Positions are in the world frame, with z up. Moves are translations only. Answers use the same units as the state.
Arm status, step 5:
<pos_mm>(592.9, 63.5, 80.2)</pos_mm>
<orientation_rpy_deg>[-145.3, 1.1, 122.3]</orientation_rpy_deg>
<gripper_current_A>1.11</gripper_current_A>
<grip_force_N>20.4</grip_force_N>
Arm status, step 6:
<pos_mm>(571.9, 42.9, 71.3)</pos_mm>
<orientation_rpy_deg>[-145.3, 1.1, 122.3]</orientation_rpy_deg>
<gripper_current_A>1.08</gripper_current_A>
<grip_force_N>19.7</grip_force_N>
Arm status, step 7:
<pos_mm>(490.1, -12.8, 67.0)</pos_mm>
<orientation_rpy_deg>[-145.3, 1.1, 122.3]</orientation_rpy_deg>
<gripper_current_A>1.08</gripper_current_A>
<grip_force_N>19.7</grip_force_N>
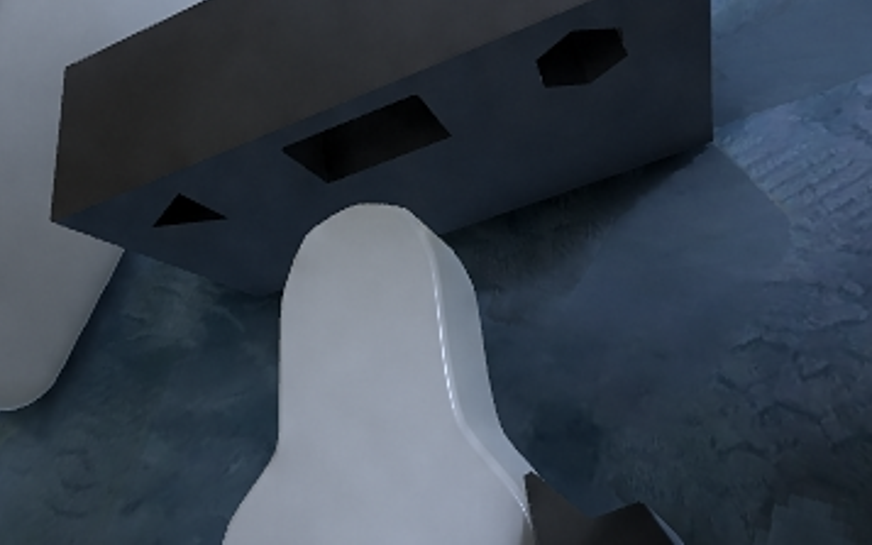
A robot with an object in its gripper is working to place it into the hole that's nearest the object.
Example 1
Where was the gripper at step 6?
(571.9, 42.9, 71.3)
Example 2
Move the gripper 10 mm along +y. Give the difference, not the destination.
(0.0, 10.0, 0.0)
